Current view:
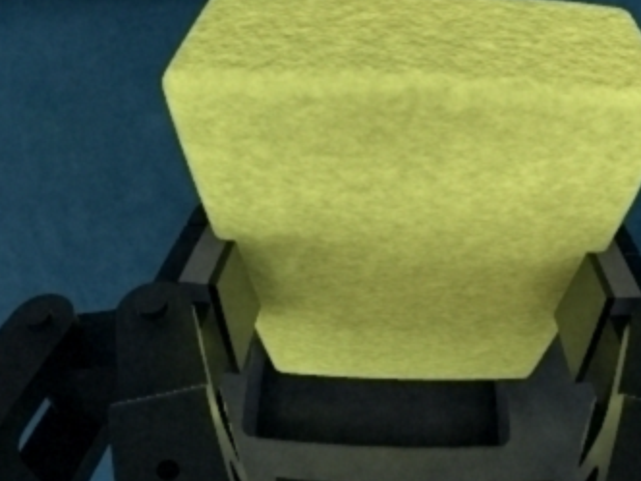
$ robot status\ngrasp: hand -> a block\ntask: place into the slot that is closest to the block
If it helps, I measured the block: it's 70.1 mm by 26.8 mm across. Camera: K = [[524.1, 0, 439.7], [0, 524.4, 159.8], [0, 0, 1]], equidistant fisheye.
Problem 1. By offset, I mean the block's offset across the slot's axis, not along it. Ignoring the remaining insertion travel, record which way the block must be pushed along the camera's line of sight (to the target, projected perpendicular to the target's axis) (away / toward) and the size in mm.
Toward, 14.9 mm

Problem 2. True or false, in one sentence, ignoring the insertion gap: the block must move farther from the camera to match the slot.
False, it must not move farther from the camera.

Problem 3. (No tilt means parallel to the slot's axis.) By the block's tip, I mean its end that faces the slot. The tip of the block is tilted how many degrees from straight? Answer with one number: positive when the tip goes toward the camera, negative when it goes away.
+2°

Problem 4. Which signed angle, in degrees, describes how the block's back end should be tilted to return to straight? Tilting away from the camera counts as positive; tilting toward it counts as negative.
-2°

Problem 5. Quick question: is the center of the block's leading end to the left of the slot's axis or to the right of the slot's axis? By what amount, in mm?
right, 7.4 mm

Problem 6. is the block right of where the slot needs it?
yes
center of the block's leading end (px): (403, 337)
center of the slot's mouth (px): (376, 393)
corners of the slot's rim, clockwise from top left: (253, 335), (503, 345), (511, 445), (240, 435)
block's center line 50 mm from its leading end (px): (410, 233)
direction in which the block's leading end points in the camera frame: [-0.09, 0.69, 0.71]
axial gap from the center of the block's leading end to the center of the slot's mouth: 6.7 mm
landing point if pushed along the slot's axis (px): (403, 346)
